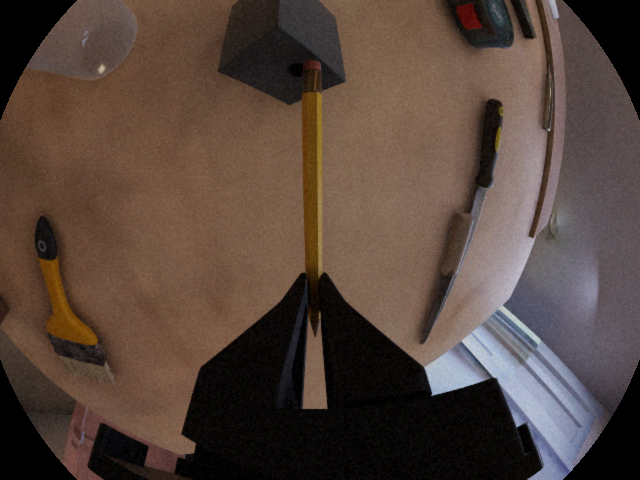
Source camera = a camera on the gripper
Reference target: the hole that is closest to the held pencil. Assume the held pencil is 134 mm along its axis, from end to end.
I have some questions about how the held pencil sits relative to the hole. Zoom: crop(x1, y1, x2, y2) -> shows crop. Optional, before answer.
crop(250, 0, 380, 130)
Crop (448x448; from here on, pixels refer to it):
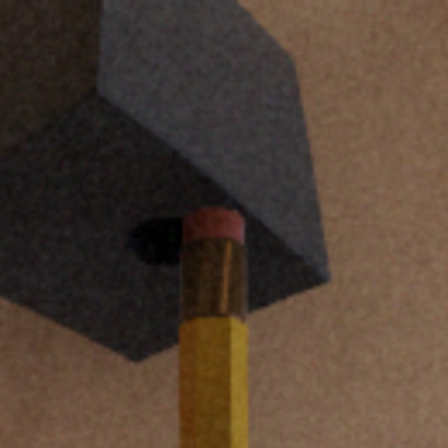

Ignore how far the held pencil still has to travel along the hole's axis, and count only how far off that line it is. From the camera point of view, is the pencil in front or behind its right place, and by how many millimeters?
In front, 9.3 mm

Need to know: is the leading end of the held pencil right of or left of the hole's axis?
right

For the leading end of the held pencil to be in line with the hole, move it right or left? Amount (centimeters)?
0.56 cm left

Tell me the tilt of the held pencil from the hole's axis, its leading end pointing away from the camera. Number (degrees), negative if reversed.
-20

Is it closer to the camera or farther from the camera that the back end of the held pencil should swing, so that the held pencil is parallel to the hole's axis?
closer
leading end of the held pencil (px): (212, 217)
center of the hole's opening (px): (168, 241)
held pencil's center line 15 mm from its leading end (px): (213, 332)
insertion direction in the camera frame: [-0.07, -1.00, -0.02]
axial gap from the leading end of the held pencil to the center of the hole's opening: 0.42 cm
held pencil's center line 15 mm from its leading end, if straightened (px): (219, 314)
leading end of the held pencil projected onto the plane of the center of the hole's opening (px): (211, 193)
